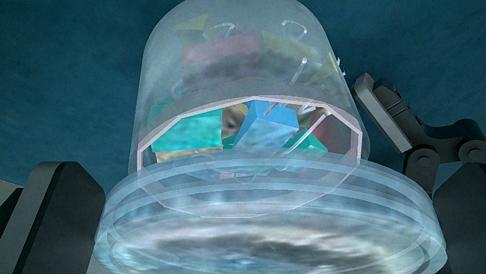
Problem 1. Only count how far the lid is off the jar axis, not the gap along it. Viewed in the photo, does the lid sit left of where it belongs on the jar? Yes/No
No
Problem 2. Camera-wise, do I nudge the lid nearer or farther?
farther
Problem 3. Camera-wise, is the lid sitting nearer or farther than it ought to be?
nearer
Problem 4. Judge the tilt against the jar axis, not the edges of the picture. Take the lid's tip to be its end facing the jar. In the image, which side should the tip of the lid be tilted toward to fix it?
Left
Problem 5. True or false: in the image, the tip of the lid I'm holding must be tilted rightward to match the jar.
False
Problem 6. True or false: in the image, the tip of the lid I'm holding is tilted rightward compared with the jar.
True
